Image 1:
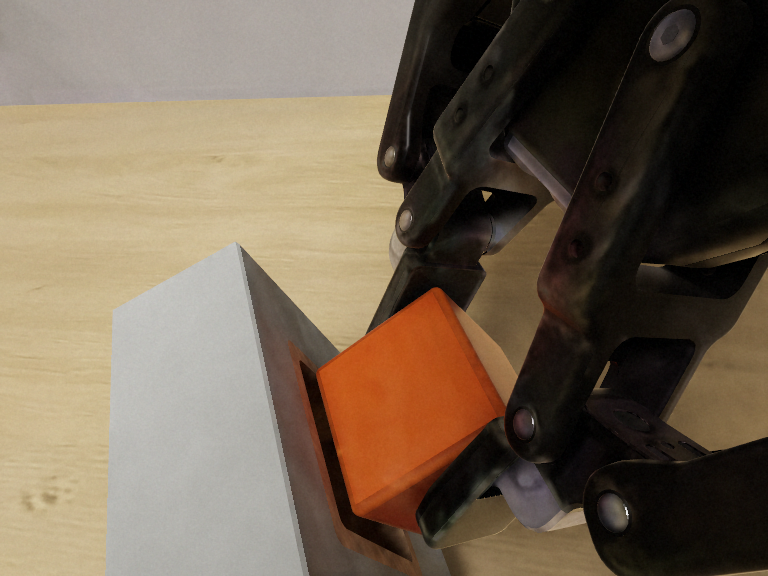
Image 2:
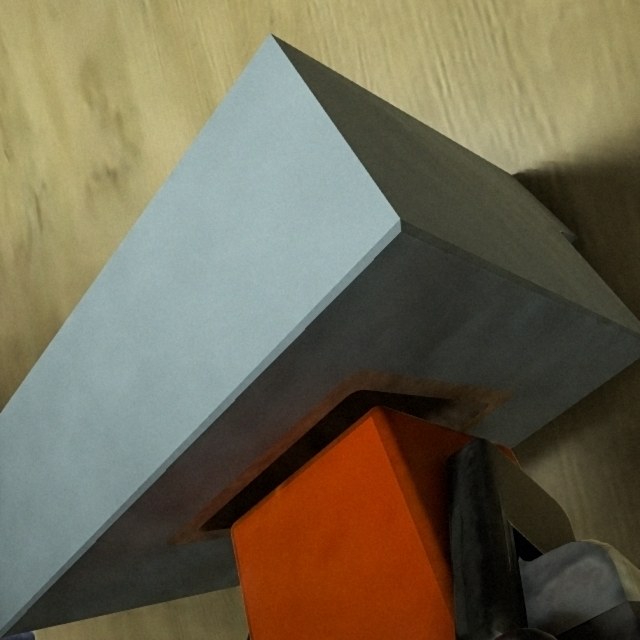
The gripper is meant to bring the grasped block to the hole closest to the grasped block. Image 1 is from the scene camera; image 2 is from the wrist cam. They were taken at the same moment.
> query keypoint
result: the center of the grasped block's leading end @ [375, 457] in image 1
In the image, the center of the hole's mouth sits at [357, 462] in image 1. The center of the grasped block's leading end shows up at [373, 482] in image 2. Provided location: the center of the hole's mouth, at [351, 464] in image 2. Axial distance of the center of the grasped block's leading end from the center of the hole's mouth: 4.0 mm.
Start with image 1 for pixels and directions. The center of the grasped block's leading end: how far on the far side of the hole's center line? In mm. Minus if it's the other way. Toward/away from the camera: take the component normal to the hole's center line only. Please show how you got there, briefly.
Image 1: leading end at [375, 457], hole at [357, 462]
Image 2: leading end at [373, 482], hole at [351, 464]
Let g be the gap along the axis, d the offset away from image 1's camera, and s the offset downward in image 1
s ≈ 1.0 mm
In image 1 it looks 4.7 mm out along the axis: 0.96 g + 0.27 d = 4.7
In image 2 it looks 2.2 mm across the axis (right is positive): 0.87 d - 0.49 s = 2.2
Solving: g = 4.0 mm, d = 3.1 mm
Answer: 3.1
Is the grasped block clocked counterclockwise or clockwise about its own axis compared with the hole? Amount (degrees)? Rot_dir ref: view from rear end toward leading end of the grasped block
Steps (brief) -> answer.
Across its leading end, its midline runs from [355, 395] to [399, 532]
Matched to the hole, that would run from [354, 394] to [400, 532]
So it's rolled about 1° clockwise
Answer: 1° clockwise
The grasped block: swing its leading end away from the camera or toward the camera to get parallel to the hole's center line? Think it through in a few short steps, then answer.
If it were straight, the grasped block would be seen about 76° from end-on
It's seen about 67° from end-on
Its rear end leans 76 - 67 = 9° toward the camera, so its leading end points away from the camera
Answer: toward
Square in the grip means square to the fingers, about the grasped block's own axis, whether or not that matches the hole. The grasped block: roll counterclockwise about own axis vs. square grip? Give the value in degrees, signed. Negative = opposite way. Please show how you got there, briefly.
Across its leading end, its midline runs from [355, 395] to [399, 532]
Square in the fingers, that would run from [355, 395] to [398, 532]
So it's rolled about 1° counterclockwise
Answer: 1
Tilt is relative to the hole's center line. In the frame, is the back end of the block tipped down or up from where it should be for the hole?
up
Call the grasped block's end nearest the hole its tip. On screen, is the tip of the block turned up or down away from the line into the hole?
down
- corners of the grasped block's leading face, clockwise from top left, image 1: [311, 369], [392, 416], [438, 543], [349, 518]
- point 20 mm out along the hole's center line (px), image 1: [427, 426]
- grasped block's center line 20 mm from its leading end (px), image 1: [439, 417]
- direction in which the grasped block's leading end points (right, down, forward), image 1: [-0.79, 0.57, 0.23]
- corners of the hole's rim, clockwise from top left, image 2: [193, 532], [355, 388], [492, 403], [349, 513]
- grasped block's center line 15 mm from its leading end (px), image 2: [402, 560]
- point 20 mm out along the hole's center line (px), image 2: [402, 568]
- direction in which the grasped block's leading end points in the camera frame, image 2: [-0.27, -0.72, 0.65]
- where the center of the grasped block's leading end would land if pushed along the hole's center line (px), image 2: [364, 462]
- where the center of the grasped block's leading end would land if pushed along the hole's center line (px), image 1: [361, 464]
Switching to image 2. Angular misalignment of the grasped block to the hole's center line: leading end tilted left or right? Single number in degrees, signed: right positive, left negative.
6
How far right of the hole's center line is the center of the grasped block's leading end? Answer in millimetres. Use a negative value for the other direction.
2.2
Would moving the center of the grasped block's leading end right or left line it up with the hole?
left
